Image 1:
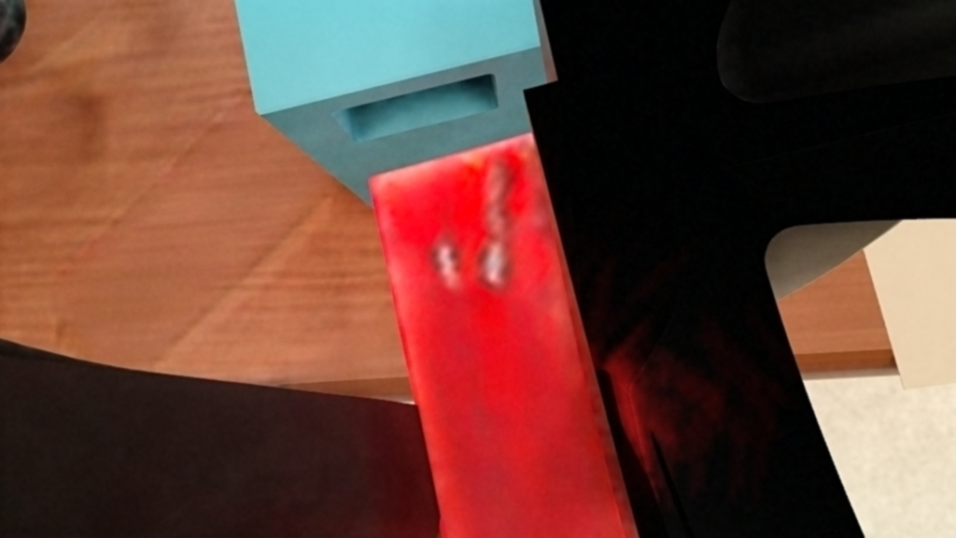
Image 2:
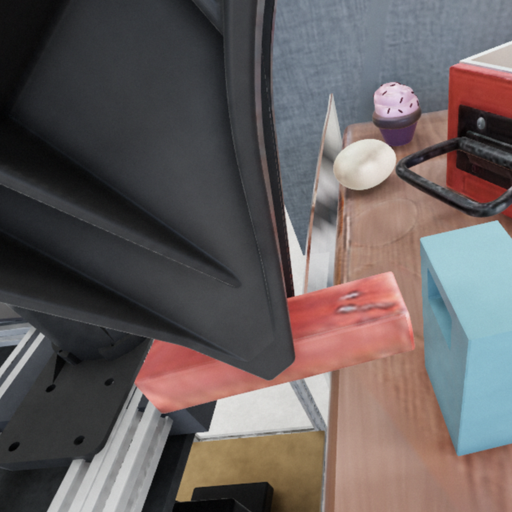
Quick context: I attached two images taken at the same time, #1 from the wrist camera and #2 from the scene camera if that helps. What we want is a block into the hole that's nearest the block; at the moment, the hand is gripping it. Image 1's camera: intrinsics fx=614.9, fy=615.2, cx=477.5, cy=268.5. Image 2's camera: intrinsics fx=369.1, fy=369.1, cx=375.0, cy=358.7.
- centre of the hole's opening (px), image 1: (419, 110)
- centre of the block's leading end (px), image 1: (460, 161)
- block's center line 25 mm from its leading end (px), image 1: (493, 311)
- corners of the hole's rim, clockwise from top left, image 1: (329, 112), (495, 72), (498, 108), (355, 143)
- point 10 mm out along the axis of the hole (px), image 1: (431, 162)
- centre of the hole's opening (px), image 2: (438, 308)
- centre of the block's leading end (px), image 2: (404, 308)
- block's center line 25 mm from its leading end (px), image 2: (332, 326)
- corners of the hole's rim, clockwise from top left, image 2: (427, 266), (451, 318), (450, 351), (428, 300)
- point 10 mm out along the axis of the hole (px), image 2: (412, 314)
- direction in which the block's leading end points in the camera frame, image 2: [0.97, -0.25, -0.02]
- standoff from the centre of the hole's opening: 13.7 mm
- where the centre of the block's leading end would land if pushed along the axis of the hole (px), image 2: (443, 299)
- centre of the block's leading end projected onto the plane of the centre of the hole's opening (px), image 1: (442, 83)

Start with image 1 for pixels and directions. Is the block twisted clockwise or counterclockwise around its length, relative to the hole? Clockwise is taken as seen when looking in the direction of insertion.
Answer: counterclockwise

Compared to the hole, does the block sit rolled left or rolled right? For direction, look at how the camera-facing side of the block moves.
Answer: left

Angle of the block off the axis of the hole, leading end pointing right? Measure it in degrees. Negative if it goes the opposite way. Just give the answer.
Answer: 0

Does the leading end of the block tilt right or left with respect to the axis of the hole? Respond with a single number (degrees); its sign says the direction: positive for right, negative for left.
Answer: 0

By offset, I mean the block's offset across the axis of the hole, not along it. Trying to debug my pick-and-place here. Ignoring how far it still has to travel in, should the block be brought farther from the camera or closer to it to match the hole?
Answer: Farther

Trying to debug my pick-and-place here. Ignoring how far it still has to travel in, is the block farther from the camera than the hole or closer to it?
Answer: Closer

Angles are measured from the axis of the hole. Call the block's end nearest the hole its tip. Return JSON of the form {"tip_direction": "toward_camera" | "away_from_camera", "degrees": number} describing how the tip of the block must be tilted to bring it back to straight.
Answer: {"tip_direction": "away_from_camera", "degrees": 2}

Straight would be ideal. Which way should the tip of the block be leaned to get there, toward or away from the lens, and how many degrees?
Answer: Away from the lens, 2°

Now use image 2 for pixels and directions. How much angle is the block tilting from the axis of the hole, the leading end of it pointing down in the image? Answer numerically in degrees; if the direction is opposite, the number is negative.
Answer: -1
